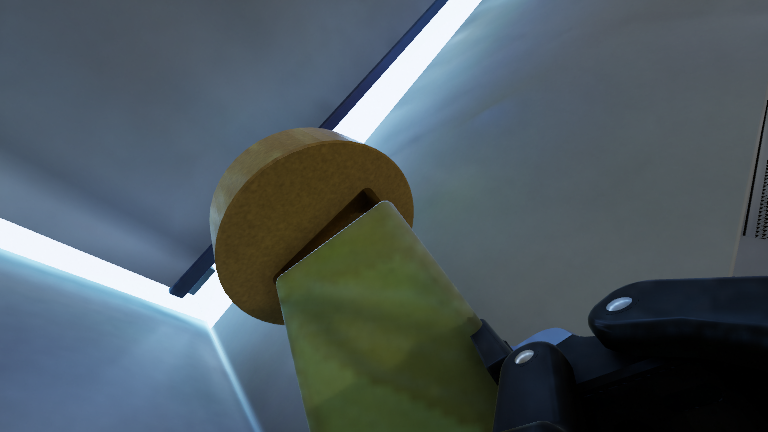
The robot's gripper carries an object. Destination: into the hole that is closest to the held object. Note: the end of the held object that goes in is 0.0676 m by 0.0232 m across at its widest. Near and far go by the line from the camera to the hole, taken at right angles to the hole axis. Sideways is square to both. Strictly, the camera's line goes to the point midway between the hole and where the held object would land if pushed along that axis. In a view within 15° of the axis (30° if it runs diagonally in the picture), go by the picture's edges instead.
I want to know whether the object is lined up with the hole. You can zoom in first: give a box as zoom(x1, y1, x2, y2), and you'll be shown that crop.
zoom(190, 12, 610, 432)
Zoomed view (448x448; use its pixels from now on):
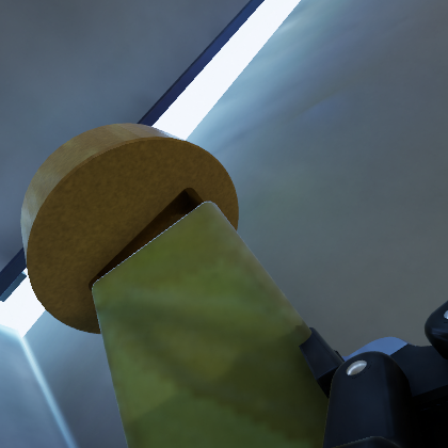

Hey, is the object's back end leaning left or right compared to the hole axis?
left

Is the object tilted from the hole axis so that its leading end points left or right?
right

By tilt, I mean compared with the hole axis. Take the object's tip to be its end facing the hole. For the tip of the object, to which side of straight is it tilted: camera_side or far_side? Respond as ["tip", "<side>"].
["tip", "camera_side"]

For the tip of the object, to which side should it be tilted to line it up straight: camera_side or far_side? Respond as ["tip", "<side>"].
["tip", "far_side"]

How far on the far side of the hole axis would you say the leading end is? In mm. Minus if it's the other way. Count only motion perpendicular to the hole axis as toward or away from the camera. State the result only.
-5

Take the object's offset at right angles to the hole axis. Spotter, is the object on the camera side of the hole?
Yes

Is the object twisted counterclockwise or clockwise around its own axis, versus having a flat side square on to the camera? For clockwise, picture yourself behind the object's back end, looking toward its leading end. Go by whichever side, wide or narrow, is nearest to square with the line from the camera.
counterclockwise
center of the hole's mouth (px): [154, 247]
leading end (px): [160, 250]
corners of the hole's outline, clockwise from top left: [83, 287], [189, 183], [212, 213], [120, 307]
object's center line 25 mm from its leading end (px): [180, 292]
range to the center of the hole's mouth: 14.8 cm
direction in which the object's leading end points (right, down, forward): [-0.44, -0.63, 0.64]
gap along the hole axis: 10 mm
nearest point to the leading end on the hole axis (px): [162, 257]
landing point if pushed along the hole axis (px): [151, 239]
